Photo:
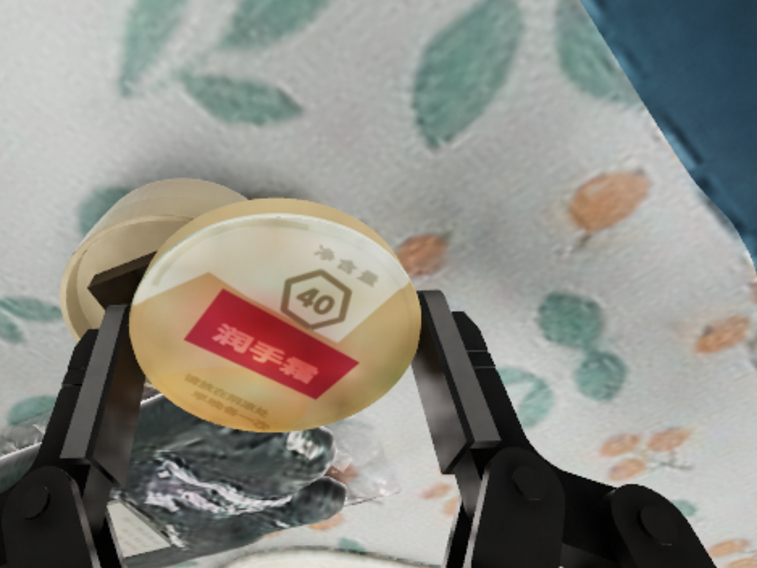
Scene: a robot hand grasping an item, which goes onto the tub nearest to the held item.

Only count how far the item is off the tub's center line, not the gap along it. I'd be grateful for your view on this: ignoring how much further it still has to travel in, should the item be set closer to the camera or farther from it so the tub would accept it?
farther

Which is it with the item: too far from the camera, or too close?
Too close to the camera, 9.8 mm.

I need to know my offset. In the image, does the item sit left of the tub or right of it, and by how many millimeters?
Right of it, 28.2 mm
